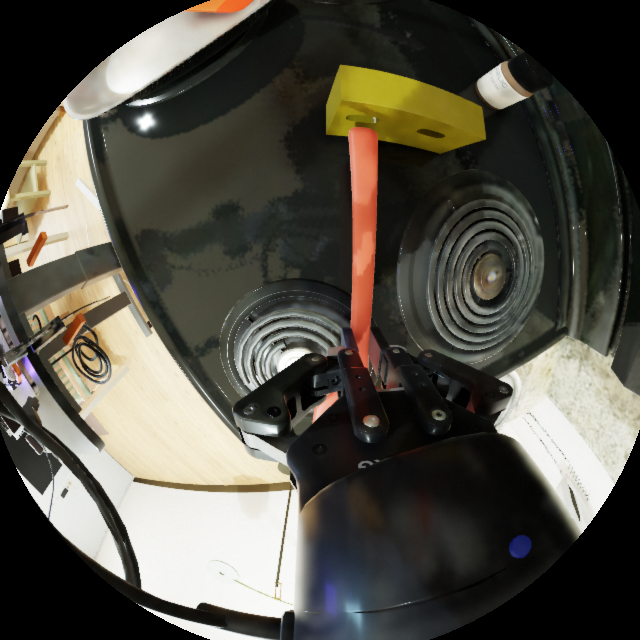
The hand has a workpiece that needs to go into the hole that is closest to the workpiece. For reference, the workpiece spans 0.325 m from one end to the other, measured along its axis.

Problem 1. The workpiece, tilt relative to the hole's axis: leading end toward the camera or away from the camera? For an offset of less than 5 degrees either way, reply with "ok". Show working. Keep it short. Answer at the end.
If it were straight, the workpiece would be seen about 66° from end-on
It's seen about 63° from end-on
Its back end leans 66 - 63 = 3° toward the camera, so its leading end points away from the camera
Answer: ok

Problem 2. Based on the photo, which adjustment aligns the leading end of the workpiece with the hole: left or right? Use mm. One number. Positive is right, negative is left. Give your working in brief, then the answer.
Leading end at (362, 128), hole at (362, 118)
Gap along the axis ≈ 9.3 mm
Pushed straight in, it lands at (362, 117)
Its miss has a component of 0.2 px left
Scale that way ≈ 1.46 px/mm
Offset = 0.2 / 1.46 = 0.1 mm
Answer: +0.1
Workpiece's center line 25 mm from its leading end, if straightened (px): (363, 160)
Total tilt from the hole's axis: 4 degrees
